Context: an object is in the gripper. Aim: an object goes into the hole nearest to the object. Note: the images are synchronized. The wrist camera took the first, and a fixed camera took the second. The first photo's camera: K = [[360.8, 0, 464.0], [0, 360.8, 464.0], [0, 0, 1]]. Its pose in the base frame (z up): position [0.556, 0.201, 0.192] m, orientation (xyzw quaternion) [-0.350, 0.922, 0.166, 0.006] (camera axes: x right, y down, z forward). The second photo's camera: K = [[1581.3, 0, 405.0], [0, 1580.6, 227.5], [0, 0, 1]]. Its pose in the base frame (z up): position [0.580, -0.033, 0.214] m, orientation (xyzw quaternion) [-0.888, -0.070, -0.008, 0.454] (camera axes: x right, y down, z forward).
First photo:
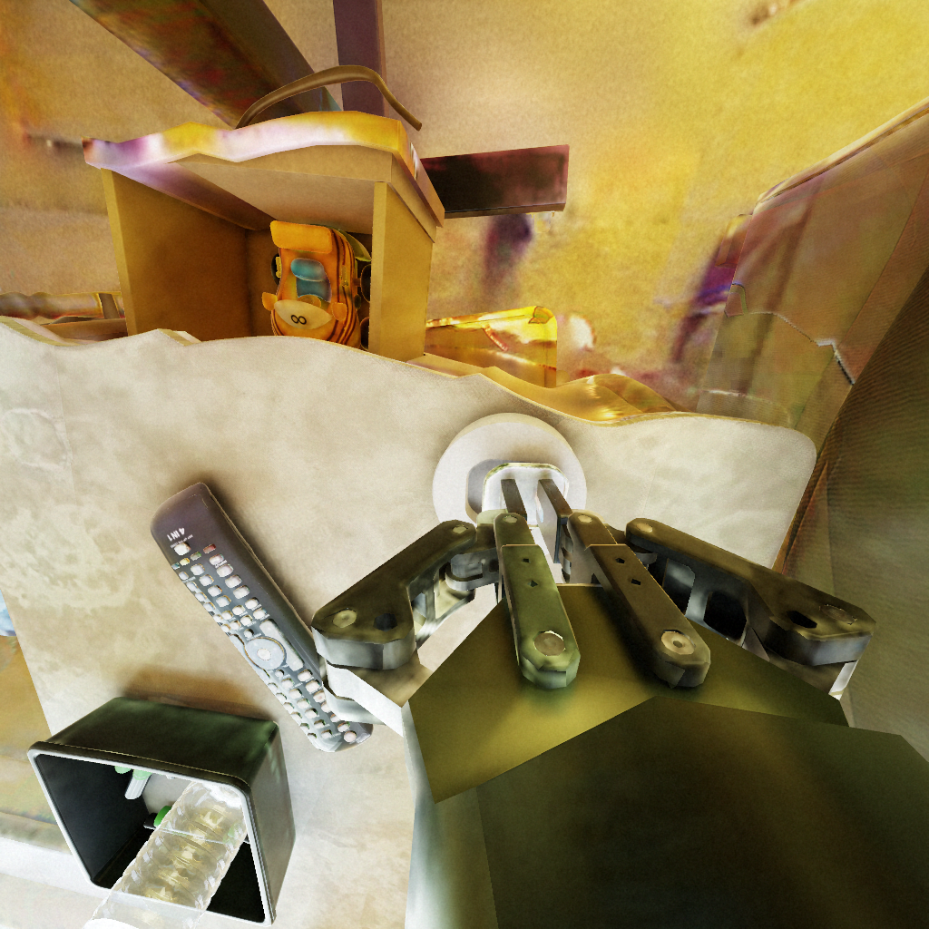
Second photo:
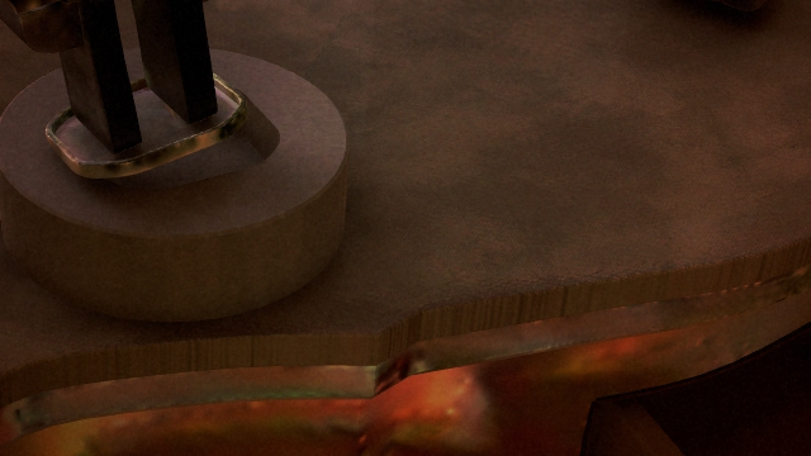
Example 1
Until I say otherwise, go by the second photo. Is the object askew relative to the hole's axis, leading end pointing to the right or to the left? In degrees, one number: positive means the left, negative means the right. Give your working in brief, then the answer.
Leading end at (148, 128)
10 mm back along its center line: (138, 87)
If it were straight, that would be at (148, 88)
The difference has a component of 9.5 px to the left
At about 4.78 px/mm, that's 9.5 / 4.78 = 2.0 mm
Its back end leans asin(2.0 / 10) = 12° that way, so its leading end points to the right
So: -12
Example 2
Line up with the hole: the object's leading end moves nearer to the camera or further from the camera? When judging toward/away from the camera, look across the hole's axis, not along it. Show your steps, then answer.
The second photo: leading end at (148, 128), hole at (174, 132)
The first photo: leading end at (523, 495), hole at (507, 496)
Let g be the gap along the axis, d the offset away from the second photo's camera, and s the offset to the right in the second photo
s ≈ -5.5 mm
In the second photo it looks 0.8 mm out along the axis: 0.84 g + 0.54 d + 0.01 s = 0.8
In the first photo it looks -1.1 mm out along the axis: 0.39 g + 0.83 d - 0.41 s = -1.1
Solving: g = 5.2 mm, d = -6.5 mm
So: Further
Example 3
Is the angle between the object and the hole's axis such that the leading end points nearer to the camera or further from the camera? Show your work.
Leading end at (148, 128)
10 mm back along its center line: (138, 87)
If it were straight, that would be at (148, 88)
The difference has a component of 2.6 px further from the camera
At about 2.46 px/mm, that's 2.6 / 2.46 = 1.1 mm
Its back end leans asin(1.1 / 10) = 6° that way, so its leading end points nearer to the camera
So: Nearer
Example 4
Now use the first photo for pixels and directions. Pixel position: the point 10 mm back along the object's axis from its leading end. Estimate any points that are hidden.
(526, 507)
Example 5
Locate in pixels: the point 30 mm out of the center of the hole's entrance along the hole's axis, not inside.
(506, 523)
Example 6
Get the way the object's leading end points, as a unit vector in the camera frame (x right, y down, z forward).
[-0.01, -0.47, 0.88]
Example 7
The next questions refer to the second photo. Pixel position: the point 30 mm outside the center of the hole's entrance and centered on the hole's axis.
(173, 11)
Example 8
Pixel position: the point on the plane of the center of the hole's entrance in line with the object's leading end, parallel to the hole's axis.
(149, 148)
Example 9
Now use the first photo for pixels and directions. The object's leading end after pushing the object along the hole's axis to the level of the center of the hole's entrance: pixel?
(523, 491)
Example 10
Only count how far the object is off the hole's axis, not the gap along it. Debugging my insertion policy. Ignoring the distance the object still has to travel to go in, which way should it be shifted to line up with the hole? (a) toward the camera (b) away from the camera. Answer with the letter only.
b
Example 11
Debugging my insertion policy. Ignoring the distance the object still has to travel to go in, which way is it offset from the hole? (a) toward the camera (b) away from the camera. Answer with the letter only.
a
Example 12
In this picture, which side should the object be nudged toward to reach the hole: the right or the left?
It should be nudged toward the left.
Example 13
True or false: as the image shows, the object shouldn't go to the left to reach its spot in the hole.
False
